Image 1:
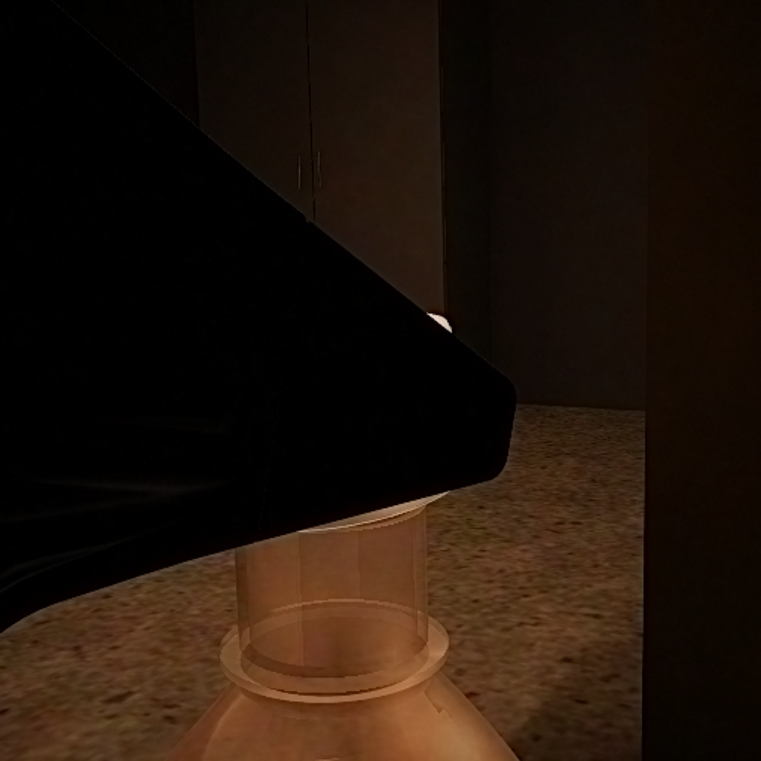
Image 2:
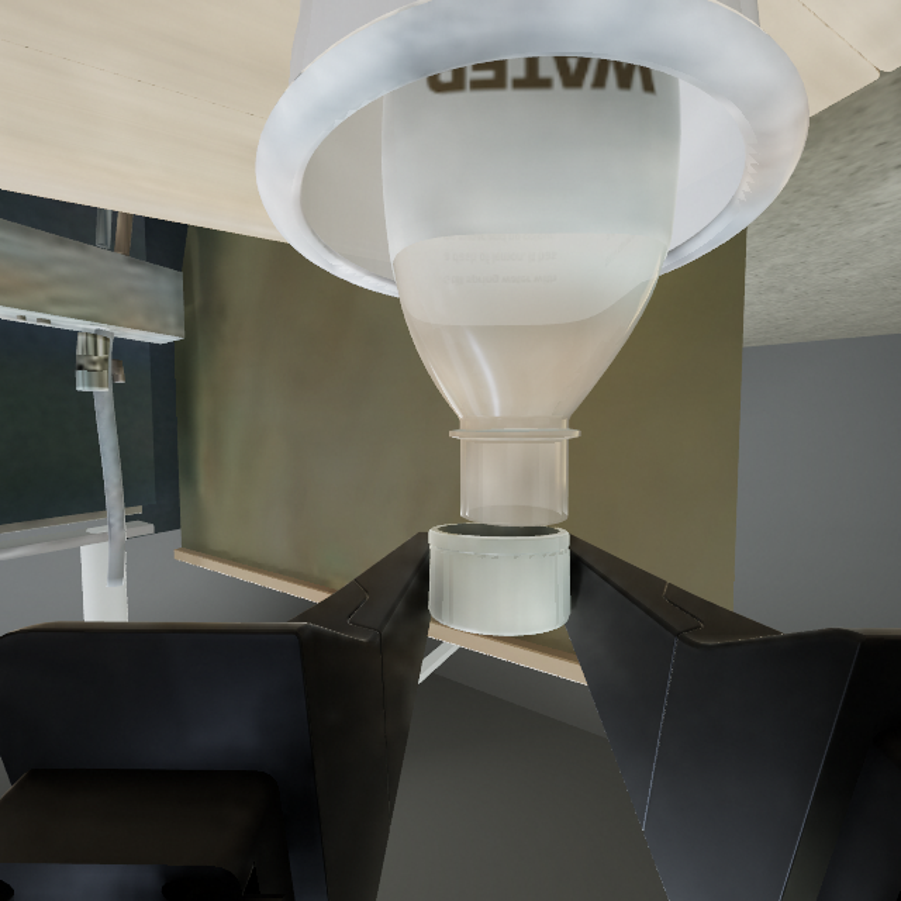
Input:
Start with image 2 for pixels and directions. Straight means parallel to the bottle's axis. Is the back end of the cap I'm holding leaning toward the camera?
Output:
Yes.

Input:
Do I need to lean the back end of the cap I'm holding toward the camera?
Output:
No.

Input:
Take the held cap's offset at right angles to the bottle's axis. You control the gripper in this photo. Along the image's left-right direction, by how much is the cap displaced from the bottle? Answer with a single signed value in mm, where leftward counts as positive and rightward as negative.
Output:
+3.6 mm
